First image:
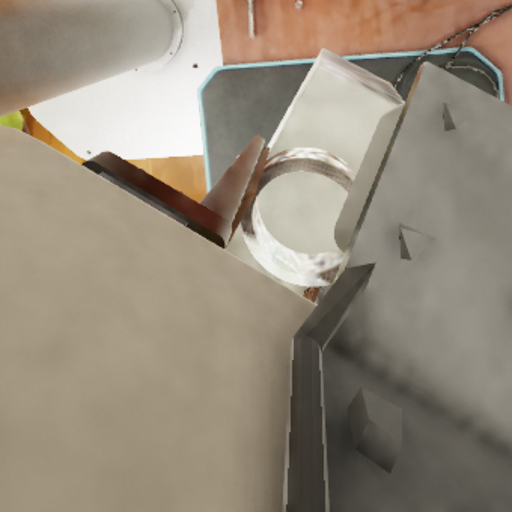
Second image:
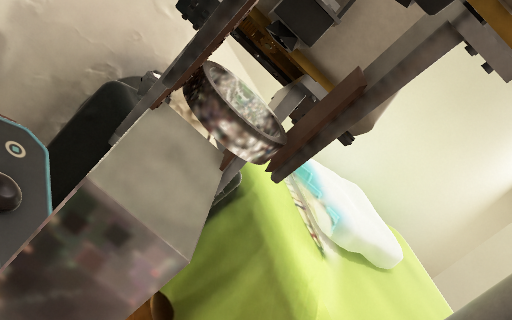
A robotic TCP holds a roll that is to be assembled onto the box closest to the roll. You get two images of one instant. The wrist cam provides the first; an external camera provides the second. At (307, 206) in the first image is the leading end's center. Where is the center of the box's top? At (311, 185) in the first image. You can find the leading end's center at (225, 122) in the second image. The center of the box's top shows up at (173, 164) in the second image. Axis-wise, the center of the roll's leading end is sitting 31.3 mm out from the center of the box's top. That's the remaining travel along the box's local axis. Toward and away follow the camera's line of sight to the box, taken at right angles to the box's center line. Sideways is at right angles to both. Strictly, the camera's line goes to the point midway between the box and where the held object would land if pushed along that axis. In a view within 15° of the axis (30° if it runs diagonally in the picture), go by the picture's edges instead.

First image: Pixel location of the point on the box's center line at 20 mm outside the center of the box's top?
(307, 208)
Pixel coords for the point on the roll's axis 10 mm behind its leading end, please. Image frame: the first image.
(305, 221)
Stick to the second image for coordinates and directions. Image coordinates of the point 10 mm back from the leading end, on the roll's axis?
(243, 105)
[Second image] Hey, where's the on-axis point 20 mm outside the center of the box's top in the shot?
(205, 132)
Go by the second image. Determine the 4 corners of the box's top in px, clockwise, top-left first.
(160, 95), (229, 158), (193, 264), (85, 173)
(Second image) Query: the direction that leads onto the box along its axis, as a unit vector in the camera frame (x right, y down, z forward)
[-0.69, 0.64, 0.32]
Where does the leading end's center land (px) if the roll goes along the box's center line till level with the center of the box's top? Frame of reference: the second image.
(174, 173)
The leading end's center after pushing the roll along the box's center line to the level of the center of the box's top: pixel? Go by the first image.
(312, 171)
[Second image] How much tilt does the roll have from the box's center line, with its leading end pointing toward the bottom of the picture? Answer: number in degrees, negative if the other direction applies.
1
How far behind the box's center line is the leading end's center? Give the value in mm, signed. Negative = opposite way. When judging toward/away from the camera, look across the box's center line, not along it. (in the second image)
-5.6
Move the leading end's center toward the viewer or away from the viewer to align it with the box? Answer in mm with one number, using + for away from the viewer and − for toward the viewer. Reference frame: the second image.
5.6
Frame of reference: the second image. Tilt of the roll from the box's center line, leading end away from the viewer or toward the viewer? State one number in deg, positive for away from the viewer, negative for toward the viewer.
-1
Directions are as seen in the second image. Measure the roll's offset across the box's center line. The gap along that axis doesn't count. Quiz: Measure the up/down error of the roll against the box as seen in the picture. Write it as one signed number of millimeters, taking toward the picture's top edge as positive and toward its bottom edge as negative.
-3.0 mm
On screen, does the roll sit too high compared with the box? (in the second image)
No
